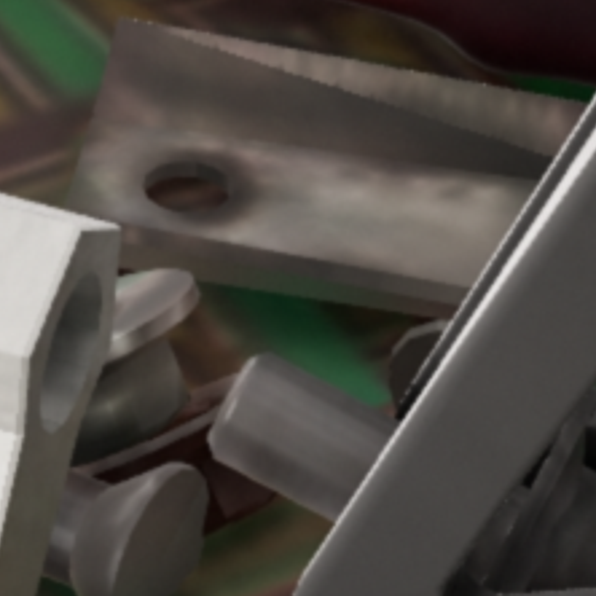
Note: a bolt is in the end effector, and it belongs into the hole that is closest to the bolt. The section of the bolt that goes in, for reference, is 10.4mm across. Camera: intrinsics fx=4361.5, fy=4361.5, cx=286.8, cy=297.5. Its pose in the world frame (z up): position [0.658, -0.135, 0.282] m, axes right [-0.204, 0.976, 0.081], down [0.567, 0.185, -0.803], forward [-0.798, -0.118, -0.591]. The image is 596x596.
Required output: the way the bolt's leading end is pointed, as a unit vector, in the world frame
[-0.14, -0.96, 0.26]
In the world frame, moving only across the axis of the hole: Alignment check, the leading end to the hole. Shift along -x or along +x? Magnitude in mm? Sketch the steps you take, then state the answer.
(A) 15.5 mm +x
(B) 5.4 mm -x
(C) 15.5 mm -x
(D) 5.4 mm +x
Move down in the image ≈ -0.3 mm, along [0.62, -0.08, -0.78]
Move farther from the camera ≈ -7.2 mm, along [-0.77, 0.10, -0.63]
x: -0.3 × 0.62 + -7.2 × -0.77 = 5.4 mm
Final answer: D
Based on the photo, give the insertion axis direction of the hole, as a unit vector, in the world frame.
[-0.12, -0.99, 0.00]
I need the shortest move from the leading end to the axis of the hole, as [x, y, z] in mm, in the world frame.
[5.4, -0.7, 4.7]
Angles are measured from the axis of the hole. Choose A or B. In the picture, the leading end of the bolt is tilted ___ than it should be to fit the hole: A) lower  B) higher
B
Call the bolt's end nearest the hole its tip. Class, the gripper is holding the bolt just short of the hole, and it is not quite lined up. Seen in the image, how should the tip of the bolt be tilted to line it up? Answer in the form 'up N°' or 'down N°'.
down 12°
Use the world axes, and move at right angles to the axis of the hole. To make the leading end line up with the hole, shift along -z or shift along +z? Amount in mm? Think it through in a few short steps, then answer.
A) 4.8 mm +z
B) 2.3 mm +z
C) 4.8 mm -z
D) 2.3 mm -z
Move down in the image ≈ -0.3 mm, along [0.62, -0.08, -0.78]
Move farther from the camera ≈ -7.2 mm, along [-0.77, 0.10, -0.63]
z: -0.3 × -0.78 + -7.2 × -0.63 = 4.8 mm
Final answer: A
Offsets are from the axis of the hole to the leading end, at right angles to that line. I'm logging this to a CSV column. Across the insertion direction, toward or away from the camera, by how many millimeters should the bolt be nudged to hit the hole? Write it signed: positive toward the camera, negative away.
7.2
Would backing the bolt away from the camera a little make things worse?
Yes
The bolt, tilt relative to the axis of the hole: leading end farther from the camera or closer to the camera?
Closer
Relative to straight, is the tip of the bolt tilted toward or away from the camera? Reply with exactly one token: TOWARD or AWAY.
TOWARD
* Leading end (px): [229, 398]
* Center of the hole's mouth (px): [71, 352]
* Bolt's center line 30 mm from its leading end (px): [538, 562]
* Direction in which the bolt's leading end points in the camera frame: [-0.88, -0.47, 0.07]
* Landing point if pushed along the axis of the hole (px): [91, 360]
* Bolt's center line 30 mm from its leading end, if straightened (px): [563, 490]
